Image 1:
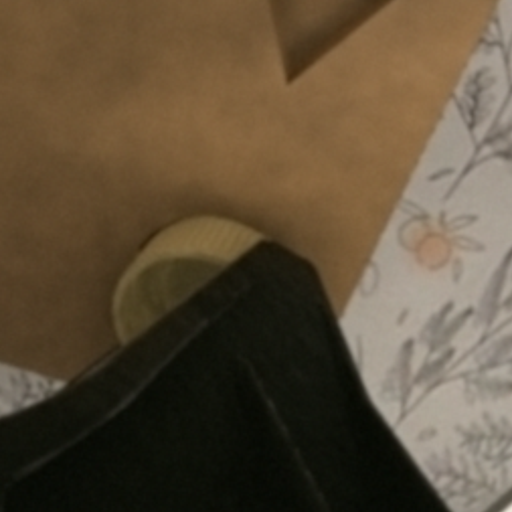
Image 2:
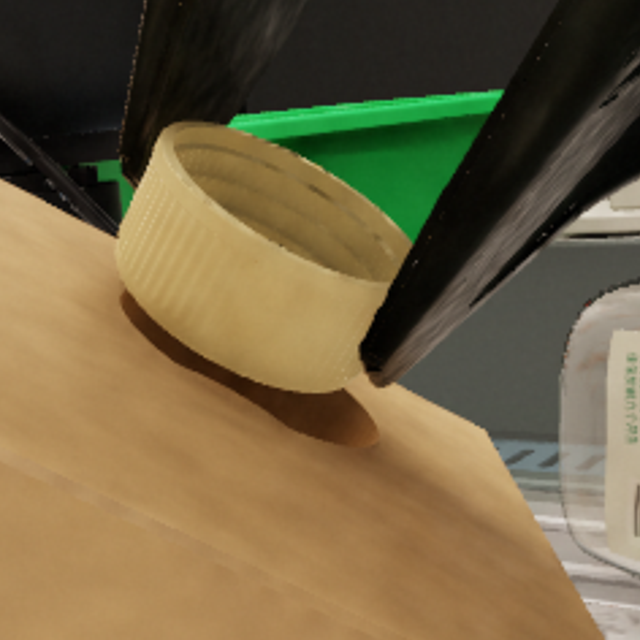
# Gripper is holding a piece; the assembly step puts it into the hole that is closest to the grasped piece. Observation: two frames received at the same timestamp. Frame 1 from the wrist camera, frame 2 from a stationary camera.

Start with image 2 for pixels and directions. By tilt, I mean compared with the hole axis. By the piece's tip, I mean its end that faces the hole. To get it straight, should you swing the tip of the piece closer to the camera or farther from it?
closer
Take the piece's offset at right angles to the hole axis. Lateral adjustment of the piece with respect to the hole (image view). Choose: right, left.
Right
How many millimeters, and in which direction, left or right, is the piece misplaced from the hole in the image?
4.2 mm, left
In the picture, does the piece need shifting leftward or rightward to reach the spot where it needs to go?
It needs shifting rightward.
